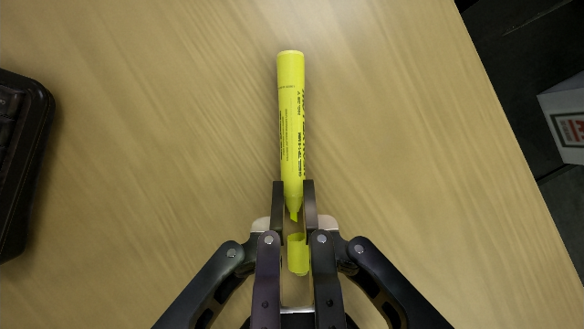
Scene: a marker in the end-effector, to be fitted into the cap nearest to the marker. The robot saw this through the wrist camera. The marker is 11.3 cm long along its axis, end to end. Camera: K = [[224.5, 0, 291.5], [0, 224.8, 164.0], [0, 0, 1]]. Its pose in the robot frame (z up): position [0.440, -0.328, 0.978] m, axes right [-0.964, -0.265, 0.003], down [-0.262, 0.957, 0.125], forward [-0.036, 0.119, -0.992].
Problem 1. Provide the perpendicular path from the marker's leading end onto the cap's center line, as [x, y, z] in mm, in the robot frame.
[0.2, 0.1, -1.7]
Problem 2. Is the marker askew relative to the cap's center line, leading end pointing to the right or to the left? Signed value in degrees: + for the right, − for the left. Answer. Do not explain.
-6
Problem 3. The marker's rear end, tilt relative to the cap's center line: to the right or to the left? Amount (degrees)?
Right, 6 deg
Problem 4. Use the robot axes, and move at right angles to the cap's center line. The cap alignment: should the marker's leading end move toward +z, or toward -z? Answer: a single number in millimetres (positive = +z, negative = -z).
-2
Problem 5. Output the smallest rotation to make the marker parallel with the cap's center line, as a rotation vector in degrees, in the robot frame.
[0, 0, 6]
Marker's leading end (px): [295, 221]
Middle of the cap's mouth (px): [297, 237]
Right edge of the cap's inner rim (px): [306, 235]
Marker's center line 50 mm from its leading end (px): [293, 151]
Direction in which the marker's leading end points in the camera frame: [0.02, 0.99, 0.12]
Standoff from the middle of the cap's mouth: 12 mm
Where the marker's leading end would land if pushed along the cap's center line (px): [297, 238]
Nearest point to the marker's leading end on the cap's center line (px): [295, 220]
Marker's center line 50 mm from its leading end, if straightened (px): [286, 151]
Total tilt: 6 deg
